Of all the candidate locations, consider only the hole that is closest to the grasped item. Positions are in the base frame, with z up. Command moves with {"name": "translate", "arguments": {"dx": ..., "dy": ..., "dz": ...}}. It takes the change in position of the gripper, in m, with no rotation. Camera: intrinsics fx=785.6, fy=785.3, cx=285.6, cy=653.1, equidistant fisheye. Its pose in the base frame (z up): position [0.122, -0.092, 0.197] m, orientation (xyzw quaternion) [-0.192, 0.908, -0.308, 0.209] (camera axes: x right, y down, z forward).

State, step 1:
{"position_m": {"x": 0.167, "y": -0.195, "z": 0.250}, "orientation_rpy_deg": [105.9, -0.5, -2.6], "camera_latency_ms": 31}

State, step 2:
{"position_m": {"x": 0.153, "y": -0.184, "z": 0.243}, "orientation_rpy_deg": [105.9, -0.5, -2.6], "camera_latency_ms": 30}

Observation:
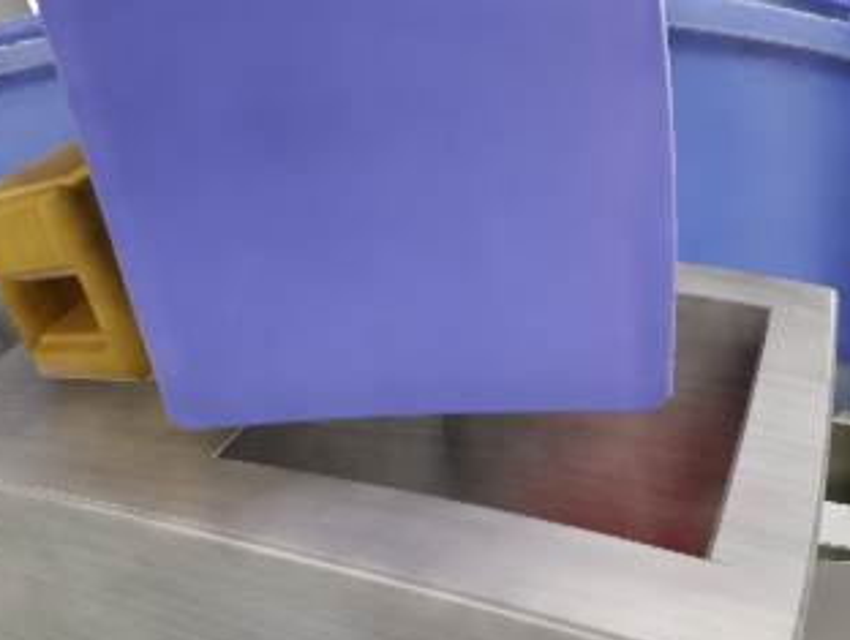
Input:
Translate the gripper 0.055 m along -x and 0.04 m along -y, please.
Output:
{"name": "translate", "arguments": {"dx": -0.055, "dy": -0.040, "dz": 0.000}}
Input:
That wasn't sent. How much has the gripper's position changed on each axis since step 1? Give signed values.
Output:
{"x": -0.014, "y": 0.011, "z": -0.007}
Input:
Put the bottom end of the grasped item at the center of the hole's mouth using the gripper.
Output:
{"name": "translate", "arguments": {"dx": -0.010, "dy": 0.000, "dz": -0.004}}
